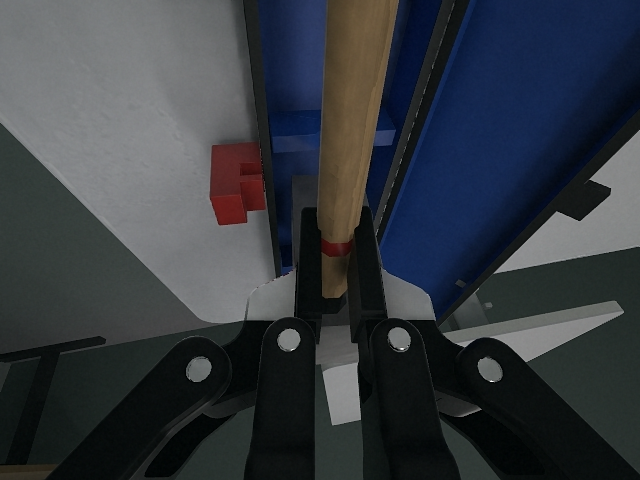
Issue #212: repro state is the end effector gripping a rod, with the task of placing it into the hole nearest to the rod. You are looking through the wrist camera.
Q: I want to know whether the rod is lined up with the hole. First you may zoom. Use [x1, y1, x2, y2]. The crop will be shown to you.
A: [230, 200, 390, 360]
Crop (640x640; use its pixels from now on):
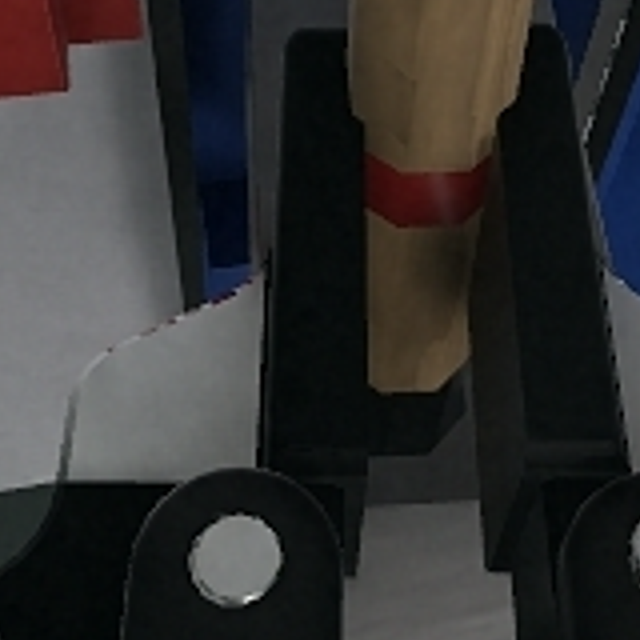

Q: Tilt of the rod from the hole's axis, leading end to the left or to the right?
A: right

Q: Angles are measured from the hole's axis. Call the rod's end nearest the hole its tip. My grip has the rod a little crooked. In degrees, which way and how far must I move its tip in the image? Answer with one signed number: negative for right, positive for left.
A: 3.1°

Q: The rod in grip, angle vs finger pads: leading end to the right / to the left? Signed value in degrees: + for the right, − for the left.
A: -0.3

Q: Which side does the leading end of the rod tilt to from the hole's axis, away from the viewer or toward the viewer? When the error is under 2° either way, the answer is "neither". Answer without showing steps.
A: toward

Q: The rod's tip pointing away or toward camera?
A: toward

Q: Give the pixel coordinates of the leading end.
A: (401, 342)

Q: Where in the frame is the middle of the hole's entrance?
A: (390, 386)

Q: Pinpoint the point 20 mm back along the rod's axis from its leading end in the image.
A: (417, 195)

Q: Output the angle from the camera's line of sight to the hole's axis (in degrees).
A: 26.3

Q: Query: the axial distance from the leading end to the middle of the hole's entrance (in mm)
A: 9.6

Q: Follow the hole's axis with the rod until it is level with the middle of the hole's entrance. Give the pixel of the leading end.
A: (391, 387)

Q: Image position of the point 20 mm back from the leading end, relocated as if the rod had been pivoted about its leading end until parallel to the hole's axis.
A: (425, 224)
